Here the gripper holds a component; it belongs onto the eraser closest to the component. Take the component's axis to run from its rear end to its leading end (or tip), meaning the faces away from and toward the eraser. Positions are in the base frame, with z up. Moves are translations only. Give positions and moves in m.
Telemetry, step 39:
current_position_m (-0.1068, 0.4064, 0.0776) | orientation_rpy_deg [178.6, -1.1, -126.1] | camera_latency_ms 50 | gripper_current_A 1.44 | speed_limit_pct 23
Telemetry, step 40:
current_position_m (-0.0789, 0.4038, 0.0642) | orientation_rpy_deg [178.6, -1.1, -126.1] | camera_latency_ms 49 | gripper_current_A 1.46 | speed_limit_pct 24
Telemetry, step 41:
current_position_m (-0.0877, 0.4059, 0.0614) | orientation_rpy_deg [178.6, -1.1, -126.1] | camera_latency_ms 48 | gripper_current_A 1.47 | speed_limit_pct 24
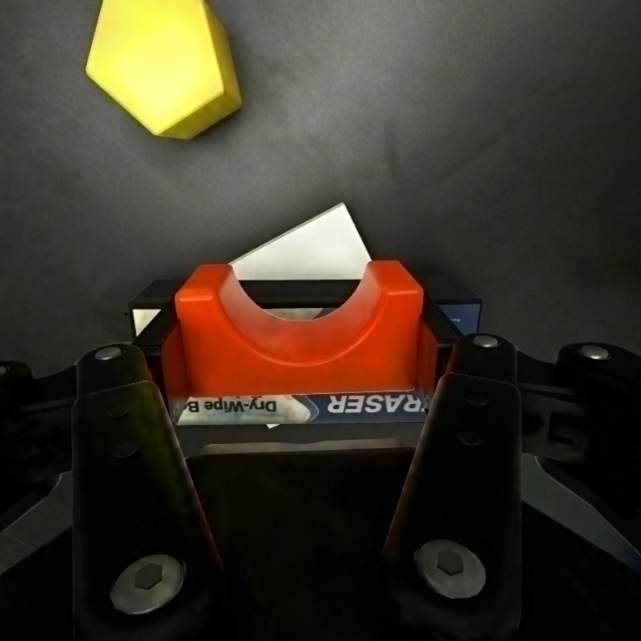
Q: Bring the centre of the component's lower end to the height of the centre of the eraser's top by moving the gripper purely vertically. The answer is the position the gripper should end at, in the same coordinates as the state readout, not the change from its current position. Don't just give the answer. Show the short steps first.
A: Now at (-0.0877, 0.4059, 0.0614)
Move by (0.0000, 0.0000, -0.0179)
x: -0.0877 + 0.0000 = -0.0877
y: 0.4059 + 0.0000 = 0.4059
z: 0.0614 - 0.0179 = 0.0435
So: (-0.0877, 0.4059, 0.0435)
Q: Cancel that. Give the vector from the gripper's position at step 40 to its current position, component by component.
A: (-0.0088, 0.0021, -0.0028)
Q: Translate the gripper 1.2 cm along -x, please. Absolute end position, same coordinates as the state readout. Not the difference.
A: (-0.0997, 0.4059, 0.0614)
